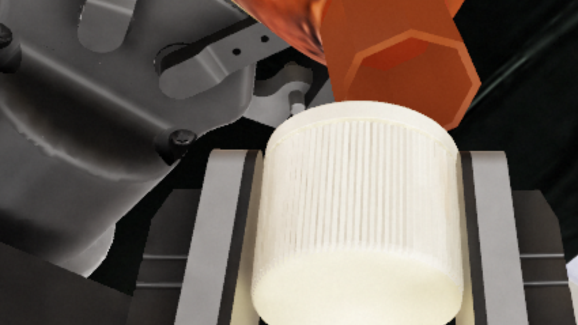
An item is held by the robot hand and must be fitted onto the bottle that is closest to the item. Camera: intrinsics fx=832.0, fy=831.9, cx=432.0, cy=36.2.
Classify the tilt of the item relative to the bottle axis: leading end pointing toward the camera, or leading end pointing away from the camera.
Toward
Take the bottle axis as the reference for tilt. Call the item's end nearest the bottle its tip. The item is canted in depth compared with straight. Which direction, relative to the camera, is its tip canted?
Toward the camera
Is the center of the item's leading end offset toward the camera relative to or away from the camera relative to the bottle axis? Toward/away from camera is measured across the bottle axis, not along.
Away
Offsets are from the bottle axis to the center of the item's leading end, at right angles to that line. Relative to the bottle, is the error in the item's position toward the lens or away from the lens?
Away from the lens
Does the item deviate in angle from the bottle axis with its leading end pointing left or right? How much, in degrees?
Right, 14°
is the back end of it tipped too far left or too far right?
left
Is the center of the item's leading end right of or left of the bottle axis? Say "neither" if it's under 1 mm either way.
Left
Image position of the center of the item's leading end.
[364, 157]
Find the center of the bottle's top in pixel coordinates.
[409, 92]
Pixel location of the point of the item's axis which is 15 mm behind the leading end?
[361, 241]
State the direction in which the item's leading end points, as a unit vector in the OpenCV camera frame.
[-0.03, -0.72, 0.70]
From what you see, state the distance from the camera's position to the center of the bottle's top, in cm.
13.8 cm
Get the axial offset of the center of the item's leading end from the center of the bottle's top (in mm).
7 mm
